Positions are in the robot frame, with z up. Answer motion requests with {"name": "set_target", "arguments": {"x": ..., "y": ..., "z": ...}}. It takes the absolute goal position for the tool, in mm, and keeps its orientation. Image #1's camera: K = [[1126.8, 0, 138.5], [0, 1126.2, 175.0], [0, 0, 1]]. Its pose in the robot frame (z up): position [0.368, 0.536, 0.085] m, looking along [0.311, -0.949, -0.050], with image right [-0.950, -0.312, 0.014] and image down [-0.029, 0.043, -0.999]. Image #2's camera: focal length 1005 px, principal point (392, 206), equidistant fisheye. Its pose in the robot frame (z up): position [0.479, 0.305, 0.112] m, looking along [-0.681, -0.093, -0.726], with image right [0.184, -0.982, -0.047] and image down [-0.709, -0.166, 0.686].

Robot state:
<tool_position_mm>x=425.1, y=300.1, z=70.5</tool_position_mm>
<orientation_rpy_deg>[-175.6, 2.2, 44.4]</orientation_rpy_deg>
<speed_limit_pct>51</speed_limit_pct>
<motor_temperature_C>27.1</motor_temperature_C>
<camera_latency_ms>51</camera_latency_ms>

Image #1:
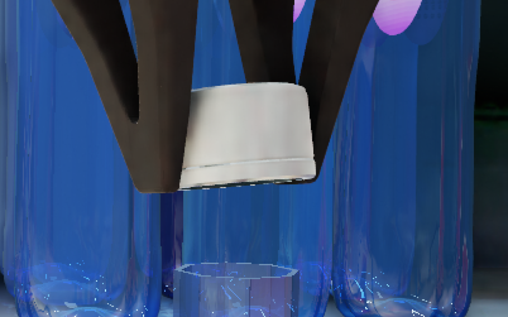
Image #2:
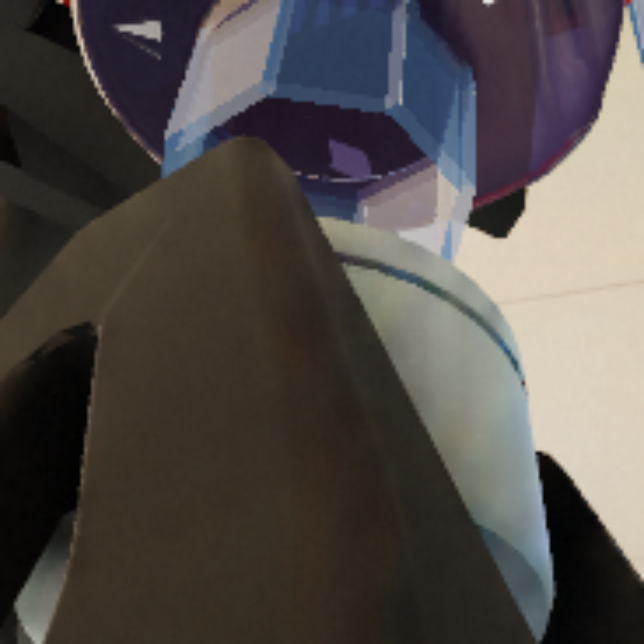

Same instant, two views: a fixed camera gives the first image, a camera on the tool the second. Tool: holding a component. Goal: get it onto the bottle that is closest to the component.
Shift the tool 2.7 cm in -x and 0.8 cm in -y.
{"name": "set_target", "arguments": {"x": 398.1, "y": 292.1, "z": 70.5}}
